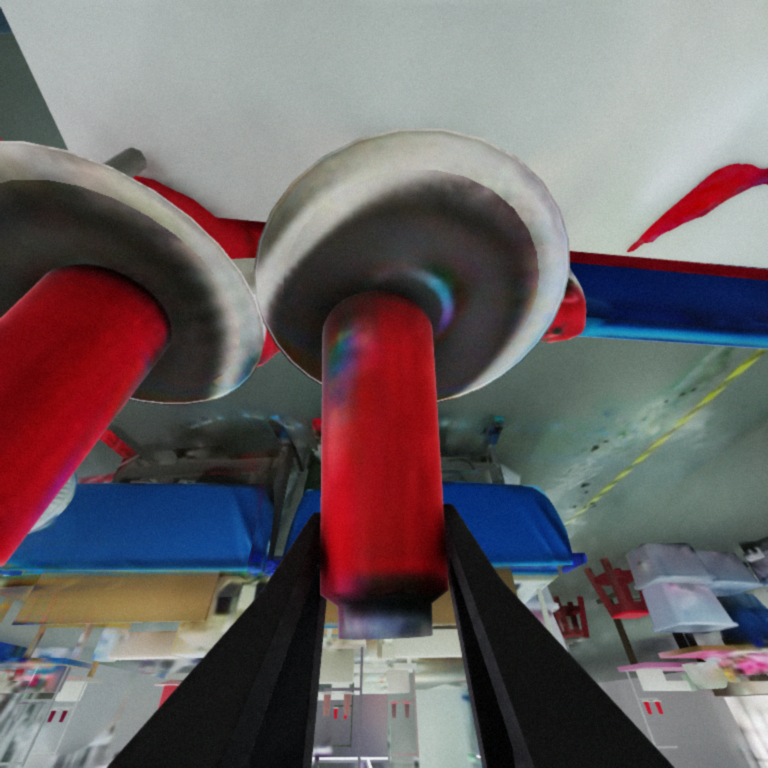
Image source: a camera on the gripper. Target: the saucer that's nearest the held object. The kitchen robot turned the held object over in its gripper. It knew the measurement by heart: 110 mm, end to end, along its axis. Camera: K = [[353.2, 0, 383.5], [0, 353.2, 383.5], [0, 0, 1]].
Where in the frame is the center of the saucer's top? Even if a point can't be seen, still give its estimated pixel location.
(409, 308)

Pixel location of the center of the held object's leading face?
(377, 329)

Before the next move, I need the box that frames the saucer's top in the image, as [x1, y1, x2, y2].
[255, 126, 568, 404]

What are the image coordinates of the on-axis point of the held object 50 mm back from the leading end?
(380, 432)

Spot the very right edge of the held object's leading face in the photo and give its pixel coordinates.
(429, 326)

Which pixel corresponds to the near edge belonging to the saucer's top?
(408, 126)

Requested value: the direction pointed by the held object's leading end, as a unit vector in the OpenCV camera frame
[-0.03, -0.83, 0.55]

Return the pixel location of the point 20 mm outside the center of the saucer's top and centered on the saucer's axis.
(412, 337)

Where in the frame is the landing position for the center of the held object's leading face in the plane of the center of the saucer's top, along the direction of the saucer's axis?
(377, 319)

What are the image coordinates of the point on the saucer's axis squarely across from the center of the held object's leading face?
(410, 318)

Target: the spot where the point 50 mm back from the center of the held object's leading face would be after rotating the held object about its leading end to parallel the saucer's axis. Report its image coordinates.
(377, 420)

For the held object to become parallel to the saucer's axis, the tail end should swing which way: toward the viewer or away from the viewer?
Toward

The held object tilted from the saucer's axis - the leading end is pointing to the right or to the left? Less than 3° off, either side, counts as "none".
none

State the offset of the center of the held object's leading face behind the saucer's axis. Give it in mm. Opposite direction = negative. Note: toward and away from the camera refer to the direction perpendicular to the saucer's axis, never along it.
5.1

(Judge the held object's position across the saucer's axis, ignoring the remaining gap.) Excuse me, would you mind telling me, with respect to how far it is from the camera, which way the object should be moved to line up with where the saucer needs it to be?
Nearer the camera
